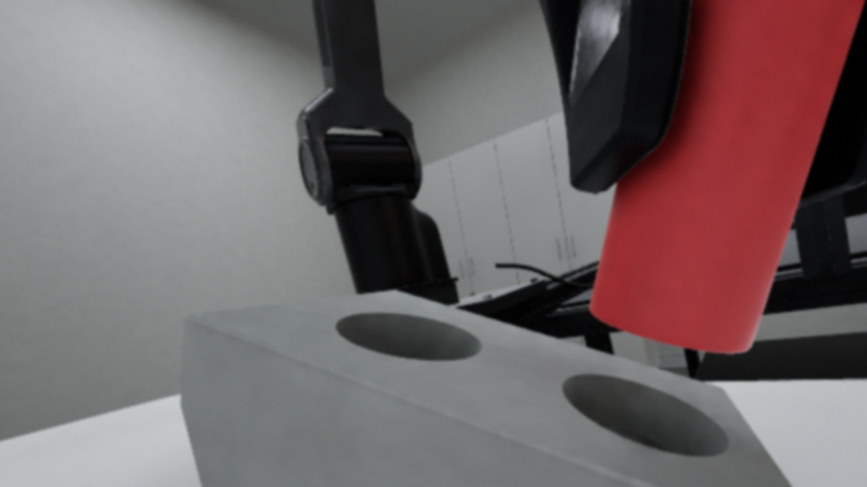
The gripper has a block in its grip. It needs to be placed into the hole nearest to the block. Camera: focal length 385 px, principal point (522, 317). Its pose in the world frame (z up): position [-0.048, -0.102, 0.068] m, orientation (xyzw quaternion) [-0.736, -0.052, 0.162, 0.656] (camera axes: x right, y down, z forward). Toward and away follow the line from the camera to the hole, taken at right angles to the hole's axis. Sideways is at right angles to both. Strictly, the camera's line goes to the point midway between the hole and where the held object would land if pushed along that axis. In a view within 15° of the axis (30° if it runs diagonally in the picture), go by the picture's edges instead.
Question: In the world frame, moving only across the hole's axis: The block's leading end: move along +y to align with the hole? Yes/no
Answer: No

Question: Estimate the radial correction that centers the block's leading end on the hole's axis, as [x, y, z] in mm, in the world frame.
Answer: [0.0, -4.7, 0.0]

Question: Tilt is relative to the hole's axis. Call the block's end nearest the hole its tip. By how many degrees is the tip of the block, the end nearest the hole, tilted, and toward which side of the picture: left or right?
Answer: 2° to the right

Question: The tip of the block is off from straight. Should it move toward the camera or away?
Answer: toward

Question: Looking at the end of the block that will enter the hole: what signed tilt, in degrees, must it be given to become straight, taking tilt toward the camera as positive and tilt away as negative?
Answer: 3°

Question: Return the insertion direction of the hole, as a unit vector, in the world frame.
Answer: [-0.41, 0.00, -0.91]

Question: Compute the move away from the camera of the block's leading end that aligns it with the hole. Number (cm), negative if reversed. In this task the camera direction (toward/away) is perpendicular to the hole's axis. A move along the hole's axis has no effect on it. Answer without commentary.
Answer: -0.5

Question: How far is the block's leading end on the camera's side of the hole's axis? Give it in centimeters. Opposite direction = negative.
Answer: -0.5

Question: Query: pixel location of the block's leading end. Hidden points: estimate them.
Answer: (664, 326)

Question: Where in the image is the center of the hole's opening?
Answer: (641, 408)

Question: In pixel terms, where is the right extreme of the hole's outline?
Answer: (729, 440)

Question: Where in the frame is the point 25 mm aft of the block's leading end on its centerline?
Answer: (703, 184)

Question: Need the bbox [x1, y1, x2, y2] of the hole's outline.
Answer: [562, 374, 729, 456]

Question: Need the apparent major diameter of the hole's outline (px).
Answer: 177

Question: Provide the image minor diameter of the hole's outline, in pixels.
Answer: 57

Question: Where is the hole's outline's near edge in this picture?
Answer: (631, 440)

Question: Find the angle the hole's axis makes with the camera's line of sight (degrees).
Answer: 70

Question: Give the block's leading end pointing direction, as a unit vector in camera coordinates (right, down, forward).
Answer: [-0.17, 0.96, 0.24]

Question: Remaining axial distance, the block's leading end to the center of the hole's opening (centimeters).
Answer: 1.4 cm

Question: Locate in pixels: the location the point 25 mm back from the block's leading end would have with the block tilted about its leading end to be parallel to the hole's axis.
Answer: (709, 186)

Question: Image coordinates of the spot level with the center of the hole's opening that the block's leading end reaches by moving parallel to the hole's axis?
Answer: (641, 399)

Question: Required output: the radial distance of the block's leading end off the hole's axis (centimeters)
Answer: 0.5
